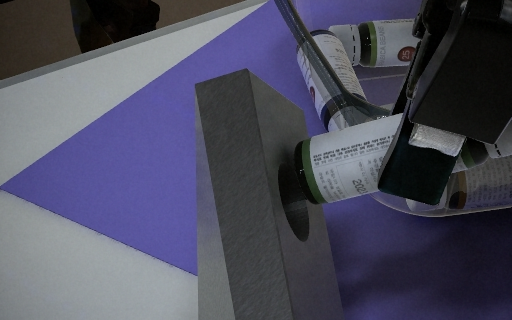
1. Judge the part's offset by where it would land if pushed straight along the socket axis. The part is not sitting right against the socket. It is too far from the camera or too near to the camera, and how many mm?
Too far from the camera, by 14.4 mm.

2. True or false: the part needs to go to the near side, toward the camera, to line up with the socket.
True

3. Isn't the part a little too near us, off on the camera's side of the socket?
No

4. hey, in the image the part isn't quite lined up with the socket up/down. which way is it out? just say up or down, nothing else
up
